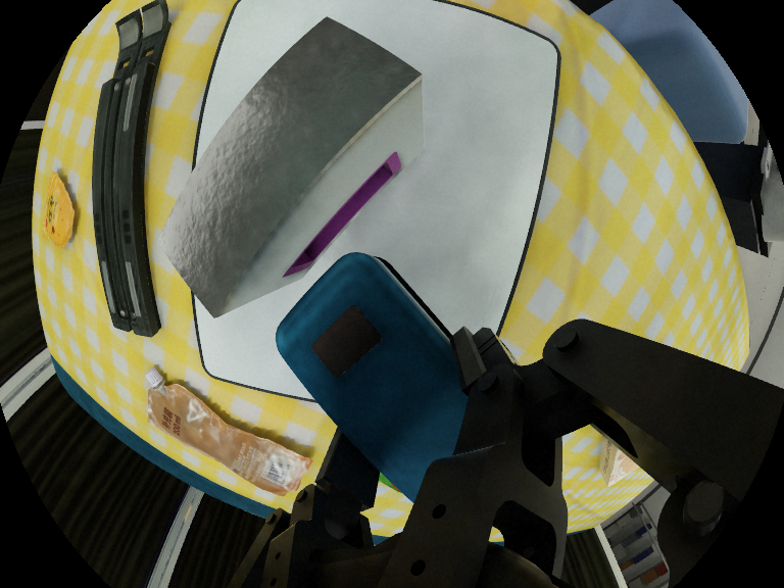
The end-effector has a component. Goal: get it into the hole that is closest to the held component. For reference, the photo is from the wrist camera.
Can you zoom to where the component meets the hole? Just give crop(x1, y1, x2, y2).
crop(30, 80, 510, 560)
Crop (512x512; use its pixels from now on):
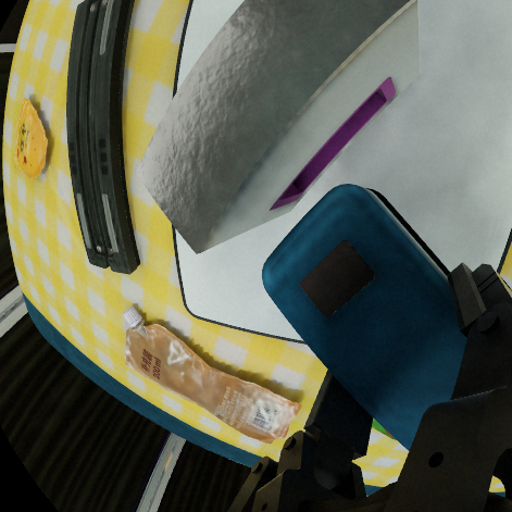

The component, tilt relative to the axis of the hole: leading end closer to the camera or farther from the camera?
farther

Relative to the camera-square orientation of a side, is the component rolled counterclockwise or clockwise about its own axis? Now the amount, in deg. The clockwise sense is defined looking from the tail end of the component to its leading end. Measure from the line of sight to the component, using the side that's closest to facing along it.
25.2° counterclockwise
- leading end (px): (308, 224)
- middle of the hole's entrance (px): (334, 146)
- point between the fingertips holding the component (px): (408, 340)
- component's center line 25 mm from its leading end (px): (350, 276)
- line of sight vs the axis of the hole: 76.5°
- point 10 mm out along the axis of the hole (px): (352, 163)
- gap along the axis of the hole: 14.8 mm
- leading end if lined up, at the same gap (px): (361, 172)
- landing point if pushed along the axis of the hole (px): (282, 197)
